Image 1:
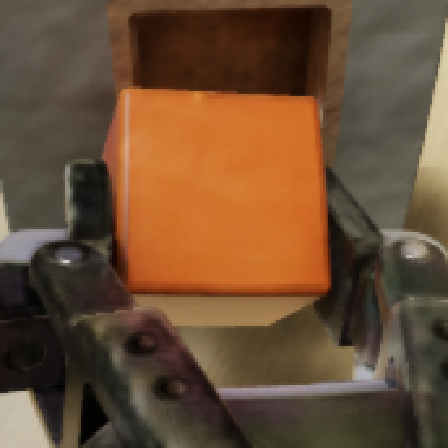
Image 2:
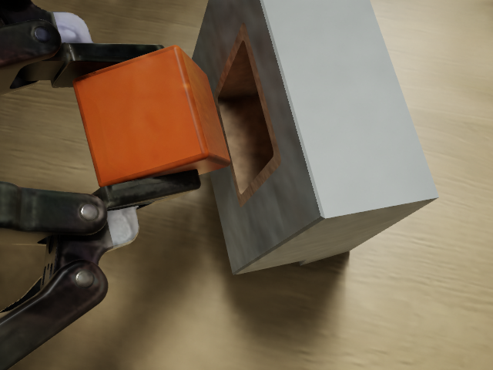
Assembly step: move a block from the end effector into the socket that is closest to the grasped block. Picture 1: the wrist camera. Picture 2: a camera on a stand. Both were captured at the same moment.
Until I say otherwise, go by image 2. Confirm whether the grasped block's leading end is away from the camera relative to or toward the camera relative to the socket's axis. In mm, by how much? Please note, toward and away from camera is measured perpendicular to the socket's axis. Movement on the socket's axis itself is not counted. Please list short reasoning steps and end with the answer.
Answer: Image 2: leading end at (208, 110), socket at (241, 122)
Image 1: leading end at (202, 126), socket at (230, 91)
Let g be the gap along the axis, d the offset away from image 2's camera, and s the offset downward in image 2
s ≈ -5.8 mm
In image 2 it looks 11.5 mm out along the axis: 0.95 g + 0.32 d + 0.01 s = 11.5
In image 1 it looks -6.5 mm across the axis (right is positive): -0.49 d + 0.87 s = -6.5
Solving: g = 11.2 mm, d = 3.0 mm
Answer: away, 3.0 mm

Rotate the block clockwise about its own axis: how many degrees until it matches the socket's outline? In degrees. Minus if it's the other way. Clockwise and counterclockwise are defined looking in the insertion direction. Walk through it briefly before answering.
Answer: Across its leading end, its midline runs from (194, 59) to (222, 162)
Matched to the socket, that would run from (197, 62) to (219, 160)
So it's rolled about 11° clockwise
Answer: -11

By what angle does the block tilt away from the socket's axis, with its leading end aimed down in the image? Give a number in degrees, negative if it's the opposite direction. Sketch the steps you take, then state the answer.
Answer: Leading end at (208, 110)
30 mm back along its center line: (132, 133)
If it were straight, that would be at (123, 118)
The difference has a component of 15.9 px down in the image
At about 2.84 px/mm, that's 15.9 / 2.84 = 5.6 mm
Its tail end leans asin(5.6 / 30) = 11° that way, so its leading end points up in the image
Answer: -11

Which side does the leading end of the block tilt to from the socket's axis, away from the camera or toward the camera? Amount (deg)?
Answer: toward, 26 degrees

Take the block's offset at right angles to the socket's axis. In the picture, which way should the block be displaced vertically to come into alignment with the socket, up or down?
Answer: Down

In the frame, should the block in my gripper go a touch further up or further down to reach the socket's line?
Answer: down
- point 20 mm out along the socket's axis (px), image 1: (235, 153)
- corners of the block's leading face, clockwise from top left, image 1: (121, 82), (320, 93), (265, 160), (100, 153)
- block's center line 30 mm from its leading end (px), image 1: (203, 266)
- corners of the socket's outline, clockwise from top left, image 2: (243, 37), (274, 154), (240, 195), (217, 98)
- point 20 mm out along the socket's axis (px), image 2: (188, 128)
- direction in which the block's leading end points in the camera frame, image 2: [0.95, -0.27, -0.15]
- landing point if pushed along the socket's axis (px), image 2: (237, 107)
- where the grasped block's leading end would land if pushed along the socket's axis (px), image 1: (200, 93)

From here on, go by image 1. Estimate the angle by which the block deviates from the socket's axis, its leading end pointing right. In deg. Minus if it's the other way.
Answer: 2

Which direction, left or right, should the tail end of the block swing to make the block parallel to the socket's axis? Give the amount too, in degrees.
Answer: right, 2 degrees
